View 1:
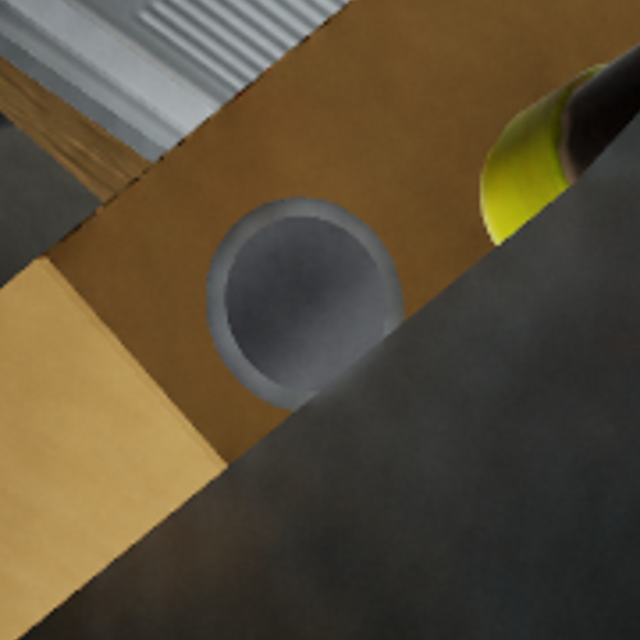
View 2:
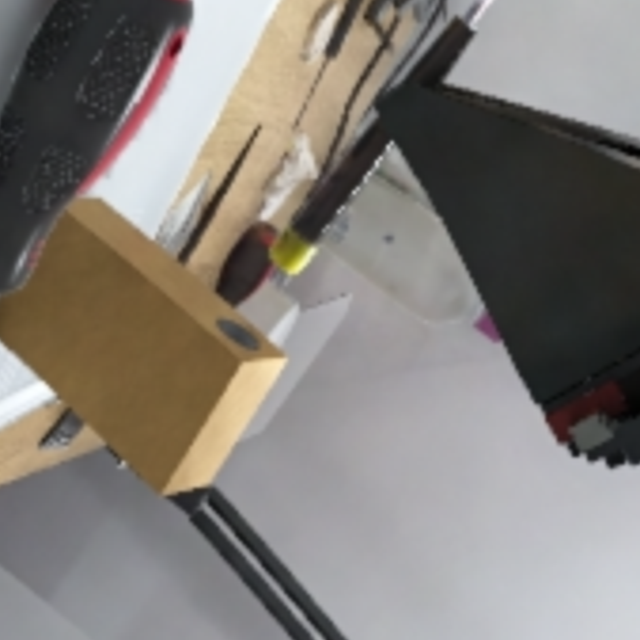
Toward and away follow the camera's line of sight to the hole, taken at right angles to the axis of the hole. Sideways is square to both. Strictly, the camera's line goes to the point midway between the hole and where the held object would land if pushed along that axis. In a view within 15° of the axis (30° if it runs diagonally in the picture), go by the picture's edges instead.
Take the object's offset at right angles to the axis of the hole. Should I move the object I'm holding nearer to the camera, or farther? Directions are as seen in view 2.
I should move it nearer.
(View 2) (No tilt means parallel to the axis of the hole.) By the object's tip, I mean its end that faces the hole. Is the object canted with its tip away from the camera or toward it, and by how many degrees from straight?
Tip away from the camera, 5°
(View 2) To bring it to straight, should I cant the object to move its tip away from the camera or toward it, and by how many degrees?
Tip toward the camera, 5°
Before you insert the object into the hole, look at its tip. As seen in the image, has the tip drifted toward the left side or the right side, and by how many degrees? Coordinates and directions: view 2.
The left side, 7 degrees
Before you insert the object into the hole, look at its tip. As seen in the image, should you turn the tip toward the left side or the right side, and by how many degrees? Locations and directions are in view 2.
The right side, 7 degrees
